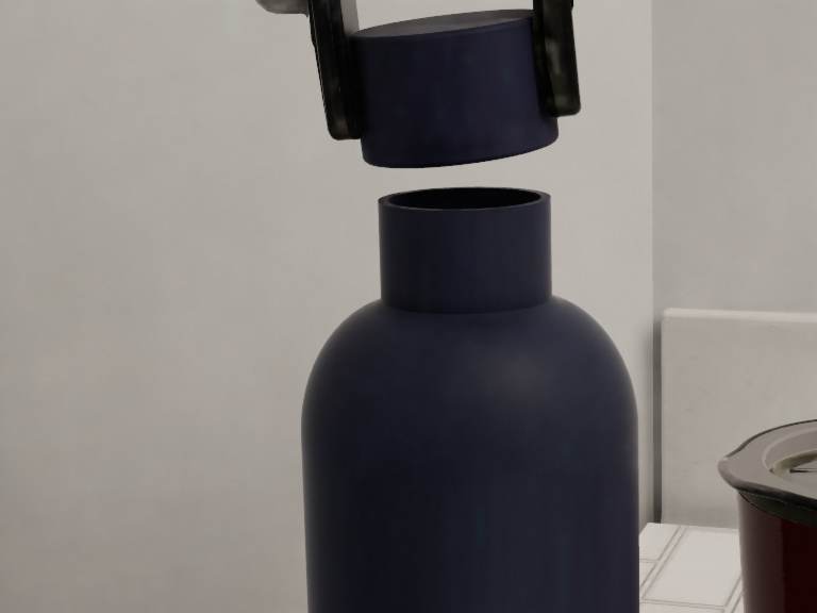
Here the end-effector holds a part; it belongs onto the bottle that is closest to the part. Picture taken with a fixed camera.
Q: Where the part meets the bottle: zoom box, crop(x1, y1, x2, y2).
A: crop(250, 0, 600, 350)
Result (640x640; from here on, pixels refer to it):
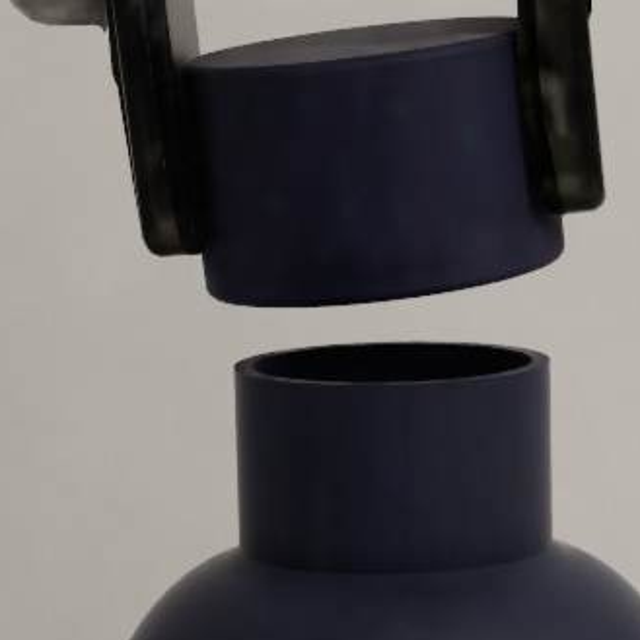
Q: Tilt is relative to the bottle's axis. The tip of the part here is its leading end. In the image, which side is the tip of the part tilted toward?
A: Right
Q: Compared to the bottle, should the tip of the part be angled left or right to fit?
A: Left.
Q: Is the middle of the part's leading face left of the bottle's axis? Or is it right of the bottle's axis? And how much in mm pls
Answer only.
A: 0.4 mm left
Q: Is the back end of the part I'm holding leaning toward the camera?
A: Yes.
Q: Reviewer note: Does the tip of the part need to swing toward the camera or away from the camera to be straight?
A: The tip needs to swing 2° toward the camera.
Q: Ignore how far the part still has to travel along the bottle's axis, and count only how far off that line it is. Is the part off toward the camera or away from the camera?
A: away from the camera
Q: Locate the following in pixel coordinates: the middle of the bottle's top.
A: (391, 362)
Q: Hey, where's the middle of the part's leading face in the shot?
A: (386, 274)
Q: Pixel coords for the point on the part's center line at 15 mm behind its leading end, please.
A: (371, 147)
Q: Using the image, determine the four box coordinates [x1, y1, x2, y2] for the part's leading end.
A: [207, 241, 565, 310]
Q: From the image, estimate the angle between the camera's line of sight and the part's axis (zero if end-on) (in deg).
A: 81
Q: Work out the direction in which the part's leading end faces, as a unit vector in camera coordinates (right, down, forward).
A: [0.12, 0.97, 0.22]
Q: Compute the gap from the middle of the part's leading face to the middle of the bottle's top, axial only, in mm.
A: 9.0
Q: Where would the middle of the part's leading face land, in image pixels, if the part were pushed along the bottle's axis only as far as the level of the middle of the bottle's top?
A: (387, 350)
